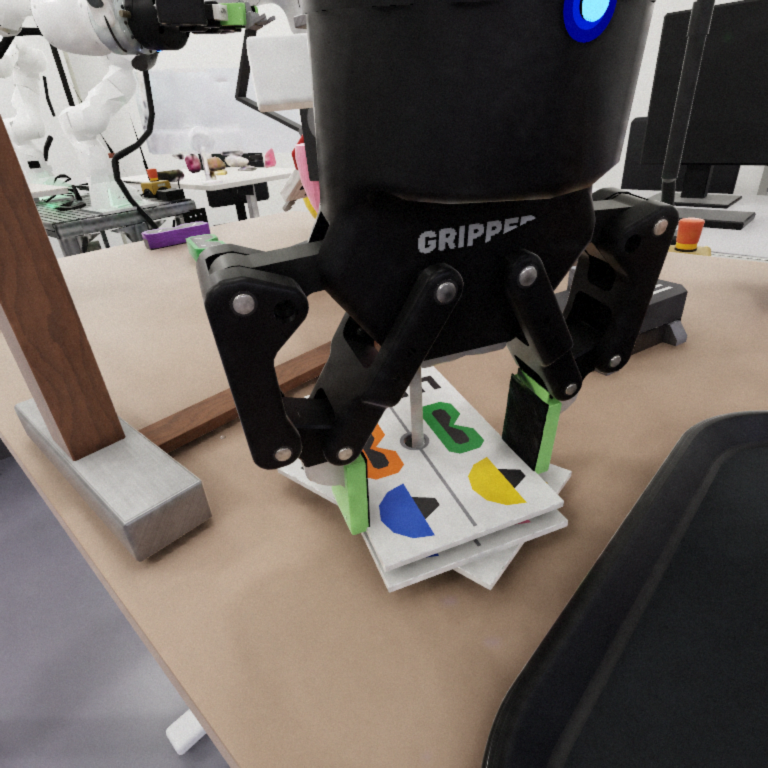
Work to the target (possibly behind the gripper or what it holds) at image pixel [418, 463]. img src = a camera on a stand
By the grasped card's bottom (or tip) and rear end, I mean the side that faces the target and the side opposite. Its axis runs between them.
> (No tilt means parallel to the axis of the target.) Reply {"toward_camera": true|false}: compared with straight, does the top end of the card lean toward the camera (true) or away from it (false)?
{"toward_camera": true}
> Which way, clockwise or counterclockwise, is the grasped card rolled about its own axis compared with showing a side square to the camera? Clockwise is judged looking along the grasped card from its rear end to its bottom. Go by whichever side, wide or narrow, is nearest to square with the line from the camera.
Counterclockwise
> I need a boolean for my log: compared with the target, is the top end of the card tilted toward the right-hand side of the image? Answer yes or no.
yes
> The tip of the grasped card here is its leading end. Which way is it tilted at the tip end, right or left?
left
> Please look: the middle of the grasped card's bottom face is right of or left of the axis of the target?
Left
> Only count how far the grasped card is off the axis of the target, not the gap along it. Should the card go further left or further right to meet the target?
right
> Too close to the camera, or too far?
Too far.
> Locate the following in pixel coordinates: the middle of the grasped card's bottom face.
(414, 446)
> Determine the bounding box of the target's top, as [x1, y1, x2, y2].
[309, 389, 570, 588]
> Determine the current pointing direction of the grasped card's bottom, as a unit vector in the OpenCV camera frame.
[0.04, 0.84, 0.54]
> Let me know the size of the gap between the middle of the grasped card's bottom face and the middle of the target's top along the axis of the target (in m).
0.0071 m
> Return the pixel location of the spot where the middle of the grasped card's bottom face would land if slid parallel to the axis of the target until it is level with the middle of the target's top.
(415, 459)
